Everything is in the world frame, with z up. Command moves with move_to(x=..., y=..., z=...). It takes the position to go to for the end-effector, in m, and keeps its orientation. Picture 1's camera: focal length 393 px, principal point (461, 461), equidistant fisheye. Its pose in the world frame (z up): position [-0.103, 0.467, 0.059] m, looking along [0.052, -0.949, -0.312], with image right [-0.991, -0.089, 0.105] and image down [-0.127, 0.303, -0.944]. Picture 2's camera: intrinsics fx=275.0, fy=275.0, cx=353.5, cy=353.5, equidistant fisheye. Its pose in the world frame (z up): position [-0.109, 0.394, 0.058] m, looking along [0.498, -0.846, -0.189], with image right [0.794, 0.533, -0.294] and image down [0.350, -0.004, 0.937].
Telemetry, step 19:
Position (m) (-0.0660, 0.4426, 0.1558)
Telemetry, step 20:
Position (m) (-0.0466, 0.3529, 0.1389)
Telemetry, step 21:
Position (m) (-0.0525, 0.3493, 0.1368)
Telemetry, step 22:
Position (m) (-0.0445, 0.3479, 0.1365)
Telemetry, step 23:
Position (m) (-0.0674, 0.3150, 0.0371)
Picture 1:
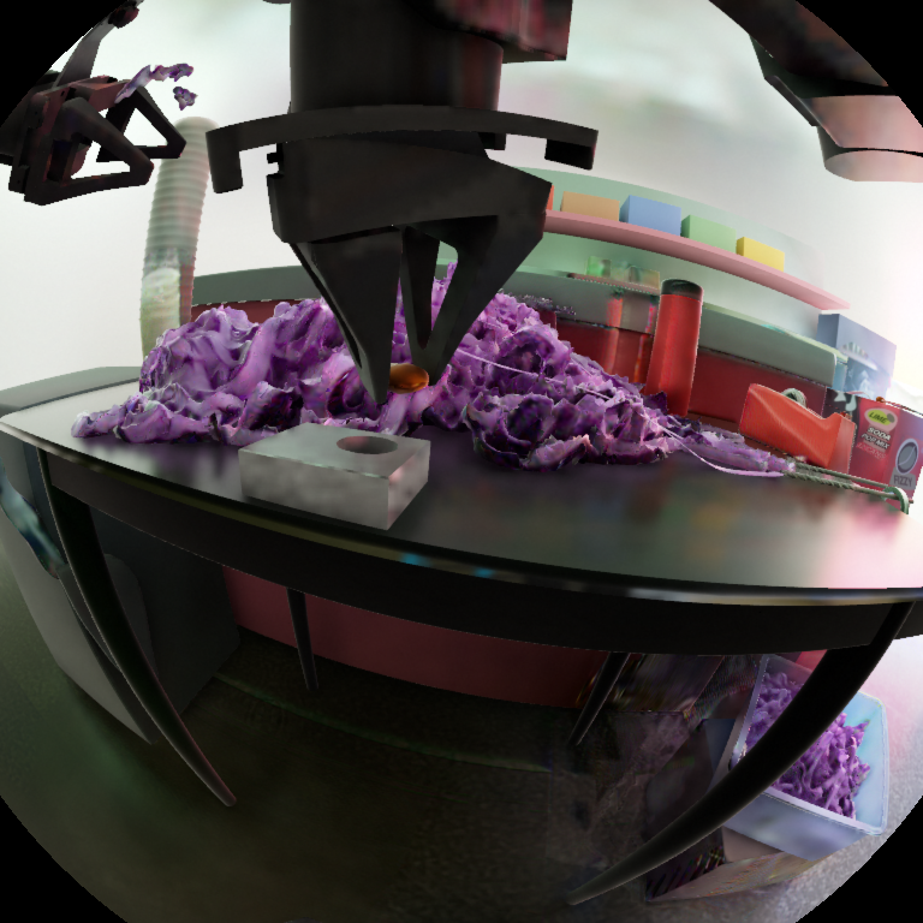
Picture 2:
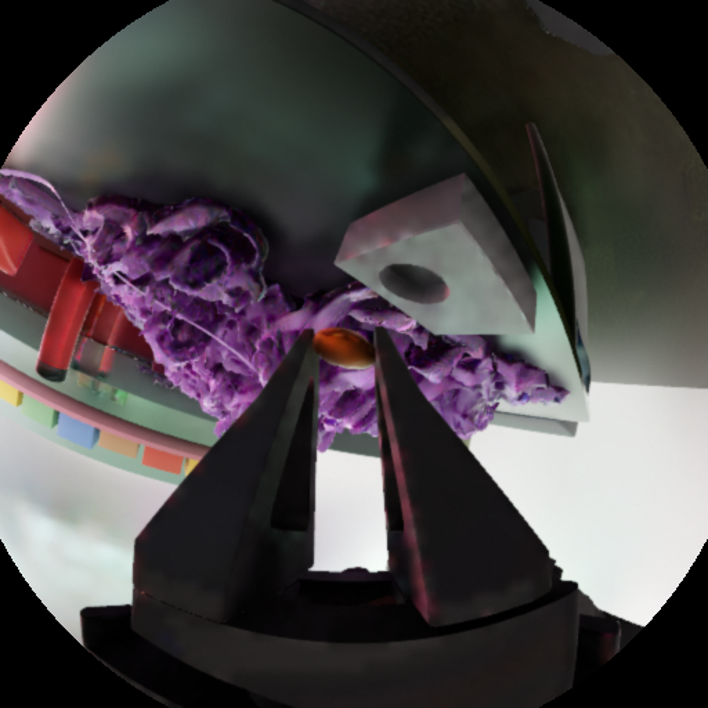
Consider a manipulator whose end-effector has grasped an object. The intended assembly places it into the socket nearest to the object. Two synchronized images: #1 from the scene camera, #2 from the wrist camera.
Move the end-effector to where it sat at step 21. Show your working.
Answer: Now at (-0.0674, 0.3150, 0.0371)
Move by (0.0149, 0.0343, 0.0997)
x: -0.0674 + 0.0149 = -0.0525
y: 0.3150 + 0.0343 = 0.3493
z: 0.0371 + 0.0997 = 0.1368
=> move_to(x=-0.0525, y=0.3493, z=0.1368)
